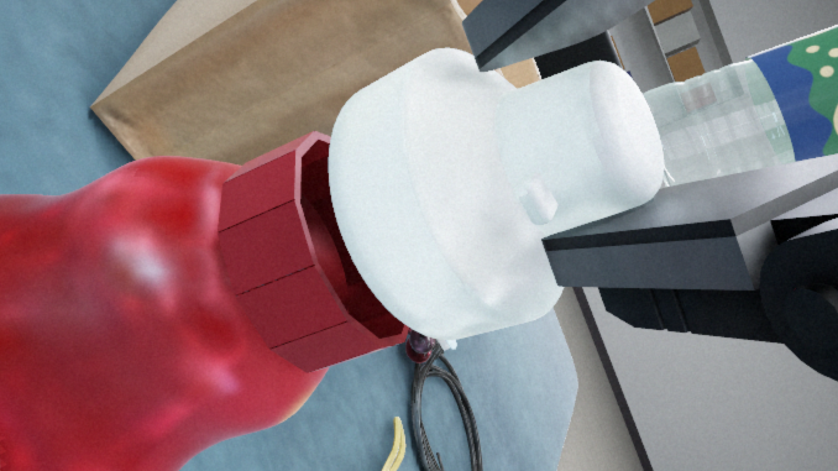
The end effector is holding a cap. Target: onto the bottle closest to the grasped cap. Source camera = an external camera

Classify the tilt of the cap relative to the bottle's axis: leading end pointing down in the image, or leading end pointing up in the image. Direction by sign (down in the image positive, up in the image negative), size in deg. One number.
0
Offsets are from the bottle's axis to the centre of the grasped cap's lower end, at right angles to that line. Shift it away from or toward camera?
Toward
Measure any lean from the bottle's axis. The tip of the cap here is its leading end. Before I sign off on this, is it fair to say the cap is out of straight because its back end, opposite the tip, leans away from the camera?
No
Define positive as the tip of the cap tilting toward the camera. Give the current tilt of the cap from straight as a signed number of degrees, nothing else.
-16
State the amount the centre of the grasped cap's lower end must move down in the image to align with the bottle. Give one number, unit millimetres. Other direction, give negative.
0.4
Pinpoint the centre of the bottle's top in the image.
x=360, y=237
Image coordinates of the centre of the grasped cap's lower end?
x=423, y=209
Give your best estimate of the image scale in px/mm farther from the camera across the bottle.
2.5
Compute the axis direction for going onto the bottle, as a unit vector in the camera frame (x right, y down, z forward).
[-0.88, 0.34, 0.33]
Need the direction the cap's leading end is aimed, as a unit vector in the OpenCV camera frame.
[-0.76, 0.28, 0.58]
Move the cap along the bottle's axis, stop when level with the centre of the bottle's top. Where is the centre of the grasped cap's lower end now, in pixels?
x=369, y=231
